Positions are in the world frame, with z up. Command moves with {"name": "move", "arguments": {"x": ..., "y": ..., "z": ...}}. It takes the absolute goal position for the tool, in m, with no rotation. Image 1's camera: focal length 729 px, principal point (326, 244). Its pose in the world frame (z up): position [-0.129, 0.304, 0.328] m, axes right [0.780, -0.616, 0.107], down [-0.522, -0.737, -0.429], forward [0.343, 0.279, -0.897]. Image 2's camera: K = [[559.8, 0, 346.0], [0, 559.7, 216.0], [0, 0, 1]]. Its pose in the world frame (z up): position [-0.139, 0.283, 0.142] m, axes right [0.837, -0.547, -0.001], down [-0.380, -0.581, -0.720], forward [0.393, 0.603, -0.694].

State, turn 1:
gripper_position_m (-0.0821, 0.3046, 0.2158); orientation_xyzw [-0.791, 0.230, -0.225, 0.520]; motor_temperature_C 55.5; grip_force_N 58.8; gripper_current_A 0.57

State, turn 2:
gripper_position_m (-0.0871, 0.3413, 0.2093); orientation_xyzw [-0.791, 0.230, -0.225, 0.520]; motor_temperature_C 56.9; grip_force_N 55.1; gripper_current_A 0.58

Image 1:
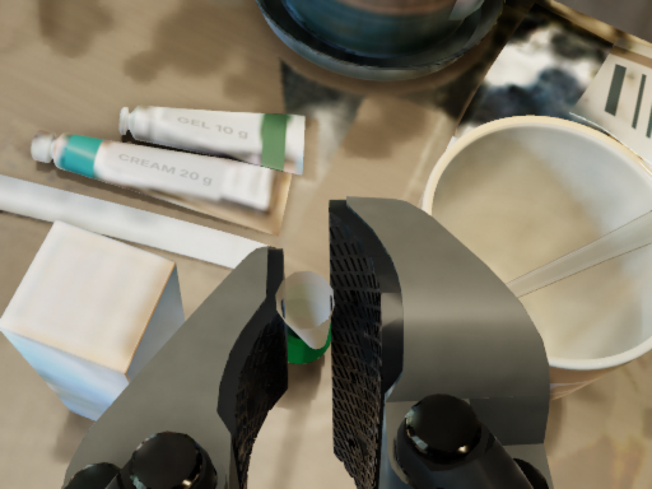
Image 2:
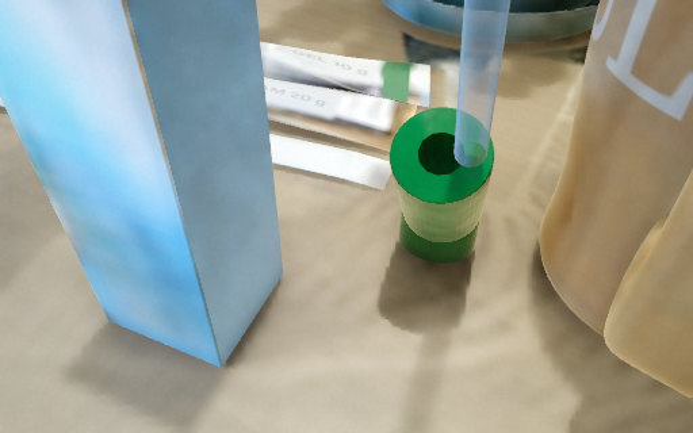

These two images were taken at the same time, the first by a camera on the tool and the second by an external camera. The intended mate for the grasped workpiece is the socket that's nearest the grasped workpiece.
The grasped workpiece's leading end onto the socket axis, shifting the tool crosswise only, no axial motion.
{"name": "move", "arguments": {"x": -0.0915, "y": 0.3472, "z": 0.2094}}

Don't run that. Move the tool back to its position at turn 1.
{"name": "move", "arguments": {"x": -0.0821, "y": 0.3046, "z": 0.2158}}
